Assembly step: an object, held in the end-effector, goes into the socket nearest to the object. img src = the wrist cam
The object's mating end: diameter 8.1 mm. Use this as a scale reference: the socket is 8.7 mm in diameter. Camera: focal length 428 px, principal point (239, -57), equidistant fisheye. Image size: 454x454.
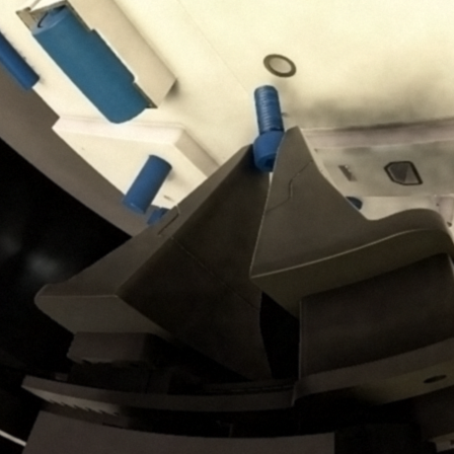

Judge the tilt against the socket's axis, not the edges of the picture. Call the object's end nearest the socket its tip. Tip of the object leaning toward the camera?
No

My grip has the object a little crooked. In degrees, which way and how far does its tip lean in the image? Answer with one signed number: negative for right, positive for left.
25.1°

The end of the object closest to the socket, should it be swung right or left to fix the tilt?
It should be swung right.

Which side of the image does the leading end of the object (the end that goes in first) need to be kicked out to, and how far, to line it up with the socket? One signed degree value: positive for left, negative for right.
-25.1°

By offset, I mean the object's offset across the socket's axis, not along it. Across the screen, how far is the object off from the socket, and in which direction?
0.7 mm to the left

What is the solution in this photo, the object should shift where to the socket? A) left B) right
B

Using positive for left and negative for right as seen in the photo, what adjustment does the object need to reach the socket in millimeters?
-0.7 mm
